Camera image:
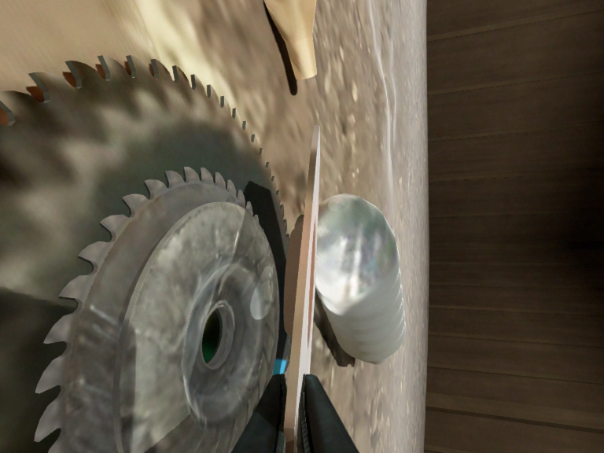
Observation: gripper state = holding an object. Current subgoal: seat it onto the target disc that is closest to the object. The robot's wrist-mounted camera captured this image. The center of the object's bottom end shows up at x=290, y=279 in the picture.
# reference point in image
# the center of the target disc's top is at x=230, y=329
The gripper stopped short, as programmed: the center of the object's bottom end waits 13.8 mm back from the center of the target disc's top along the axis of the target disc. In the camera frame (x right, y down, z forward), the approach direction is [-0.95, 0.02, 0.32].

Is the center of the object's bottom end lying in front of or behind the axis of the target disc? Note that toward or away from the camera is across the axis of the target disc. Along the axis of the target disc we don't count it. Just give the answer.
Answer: Behind

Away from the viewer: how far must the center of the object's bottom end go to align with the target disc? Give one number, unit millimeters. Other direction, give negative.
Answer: -17.1

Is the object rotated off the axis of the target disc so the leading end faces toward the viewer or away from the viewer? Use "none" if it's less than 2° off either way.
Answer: Toward

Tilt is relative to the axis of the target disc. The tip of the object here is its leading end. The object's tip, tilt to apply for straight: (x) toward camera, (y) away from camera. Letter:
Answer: y

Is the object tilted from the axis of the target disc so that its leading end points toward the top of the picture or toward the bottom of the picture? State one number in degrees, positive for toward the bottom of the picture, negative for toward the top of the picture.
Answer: -1
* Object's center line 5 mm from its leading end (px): x=303, y=280
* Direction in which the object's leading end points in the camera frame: [-1.00, -0.05, 0.07]
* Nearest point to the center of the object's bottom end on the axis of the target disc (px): x=268, y=332
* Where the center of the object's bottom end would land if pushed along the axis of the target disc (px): x=257, y=278
